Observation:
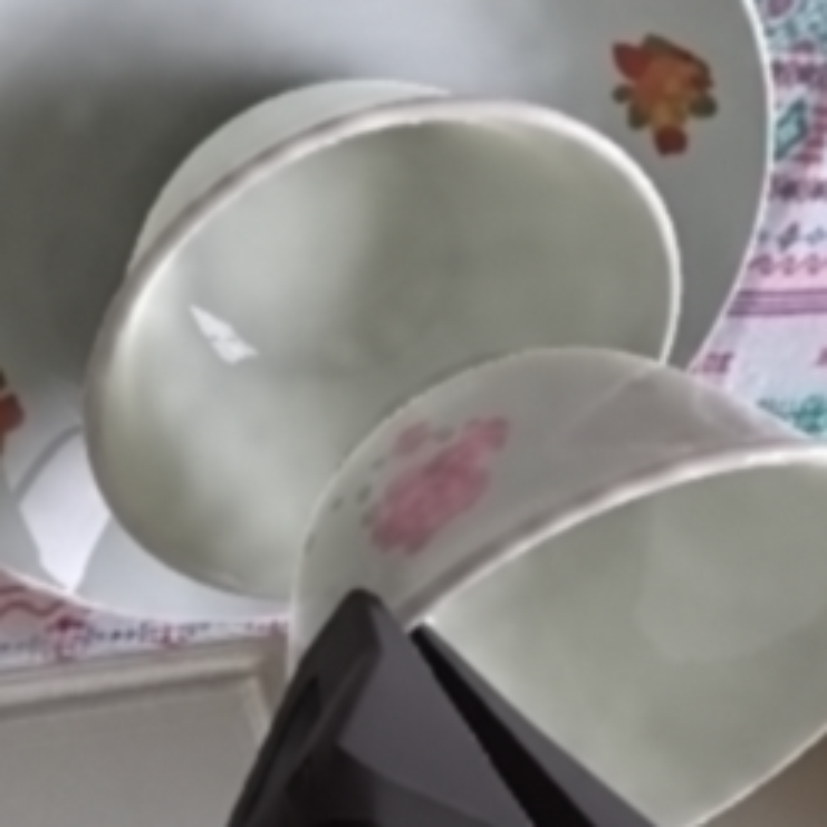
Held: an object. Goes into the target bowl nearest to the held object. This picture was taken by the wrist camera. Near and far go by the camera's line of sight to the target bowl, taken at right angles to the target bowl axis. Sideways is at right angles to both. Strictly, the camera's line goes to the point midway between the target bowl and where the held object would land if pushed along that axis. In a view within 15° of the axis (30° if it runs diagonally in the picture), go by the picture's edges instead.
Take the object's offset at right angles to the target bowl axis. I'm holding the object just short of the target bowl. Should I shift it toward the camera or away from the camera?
I should shift it toward the camera.

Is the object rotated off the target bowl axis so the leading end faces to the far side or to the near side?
Near side

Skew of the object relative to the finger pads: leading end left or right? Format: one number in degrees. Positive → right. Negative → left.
-26

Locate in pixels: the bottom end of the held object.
[473, 466]

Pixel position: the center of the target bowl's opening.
[401, 385]

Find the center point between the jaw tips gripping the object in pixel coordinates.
[360, 635]

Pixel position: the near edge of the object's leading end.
[426, 376]

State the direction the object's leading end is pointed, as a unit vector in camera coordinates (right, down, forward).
[-0.36, -0.66, 0.66]

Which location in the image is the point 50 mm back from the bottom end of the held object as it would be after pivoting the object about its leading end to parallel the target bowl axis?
[597, 687]

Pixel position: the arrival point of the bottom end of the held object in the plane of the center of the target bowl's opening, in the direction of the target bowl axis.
[451, 426]
